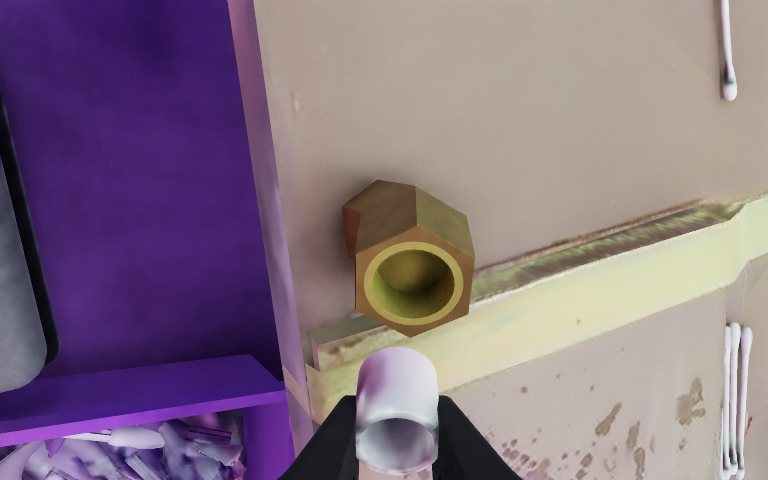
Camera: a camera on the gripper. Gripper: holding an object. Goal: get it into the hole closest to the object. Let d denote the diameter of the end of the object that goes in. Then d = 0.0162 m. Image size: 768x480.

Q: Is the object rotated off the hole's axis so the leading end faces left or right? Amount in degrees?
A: 0 degrees
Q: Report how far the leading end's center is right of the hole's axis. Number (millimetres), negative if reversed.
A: -3
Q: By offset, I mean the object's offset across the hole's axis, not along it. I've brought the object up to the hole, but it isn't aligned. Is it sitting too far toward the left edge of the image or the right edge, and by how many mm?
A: The left edge, 3 mm
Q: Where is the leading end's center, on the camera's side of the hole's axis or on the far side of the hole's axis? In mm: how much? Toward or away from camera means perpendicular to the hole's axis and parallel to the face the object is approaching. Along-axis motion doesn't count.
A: 13 mm to the far side
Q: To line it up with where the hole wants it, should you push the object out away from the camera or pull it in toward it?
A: Pull in
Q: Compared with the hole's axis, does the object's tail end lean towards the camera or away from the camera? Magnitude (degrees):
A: 1 degree away
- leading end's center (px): (397, 375)
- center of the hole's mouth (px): (413, 285)
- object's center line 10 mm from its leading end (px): (397, 413)
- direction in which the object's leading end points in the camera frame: [0.03, -0.49, 0.87]
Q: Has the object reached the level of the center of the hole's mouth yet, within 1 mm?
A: no
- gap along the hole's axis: 14 mm
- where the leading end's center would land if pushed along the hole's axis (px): (397, 334)
